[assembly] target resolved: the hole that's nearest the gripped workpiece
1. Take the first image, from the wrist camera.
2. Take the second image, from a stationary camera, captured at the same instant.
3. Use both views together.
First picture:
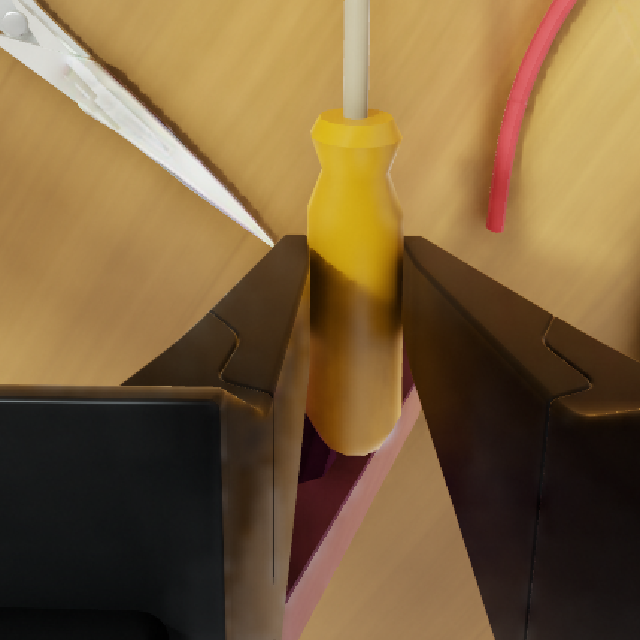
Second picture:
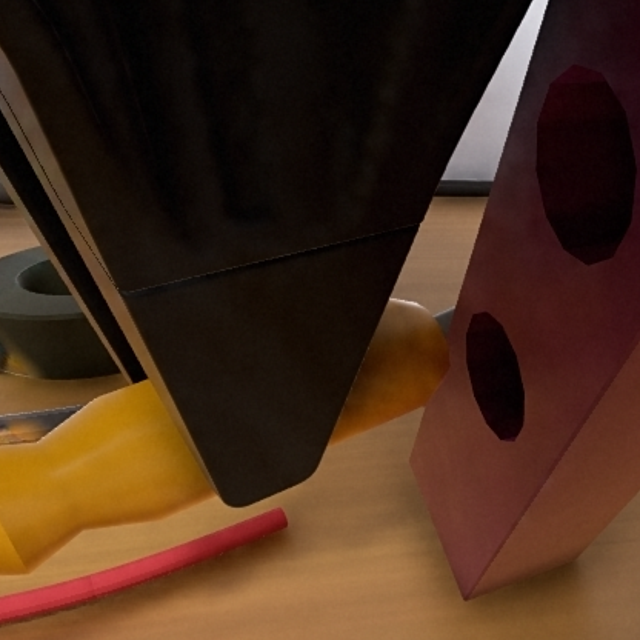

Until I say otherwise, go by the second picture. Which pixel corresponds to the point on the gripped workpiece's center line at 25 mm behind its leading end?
(269, 403)
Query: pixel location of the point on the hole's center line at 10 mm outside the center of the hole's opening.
(426, 392)
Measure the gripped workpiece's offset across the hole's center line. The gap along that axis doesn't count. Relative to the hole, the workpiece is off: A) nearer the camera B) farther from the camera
B
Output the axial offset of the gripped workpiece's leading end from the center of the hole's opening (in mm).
5
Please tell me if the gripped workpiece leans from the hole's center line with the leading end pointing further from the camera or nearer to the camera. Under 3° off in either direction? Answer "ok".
further
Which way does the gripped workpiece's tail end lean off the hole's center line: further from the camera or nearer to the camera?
nearer
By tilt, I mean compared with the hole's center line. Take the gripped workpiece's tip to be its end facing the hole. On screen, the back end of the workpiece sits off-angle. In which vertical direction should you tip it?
Up
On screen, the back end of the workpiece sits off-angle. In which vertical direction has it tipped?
Down
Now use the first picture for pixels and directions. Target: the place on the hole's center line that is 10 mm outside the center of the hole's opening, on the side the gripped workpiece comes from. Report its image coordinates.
(297, 389)
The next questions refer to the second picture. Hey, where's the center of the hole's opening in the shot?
(493, 377)
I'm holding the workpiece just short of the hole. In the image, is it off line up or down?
up
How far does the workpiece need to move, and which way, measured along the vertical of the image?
7 mm toward the bottom
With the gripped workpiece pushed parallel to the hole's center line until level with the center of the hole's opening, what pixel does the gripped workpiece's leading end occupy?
(461, 333)
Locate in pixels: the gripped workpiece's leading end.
(431, 339)
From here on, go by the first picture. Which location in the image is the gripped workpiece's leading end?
(351, 434)
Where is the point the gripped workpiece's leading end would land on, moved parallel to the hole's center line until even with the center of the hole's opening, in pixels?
(345, 456)
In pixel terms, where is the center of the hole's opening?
(285, 435)
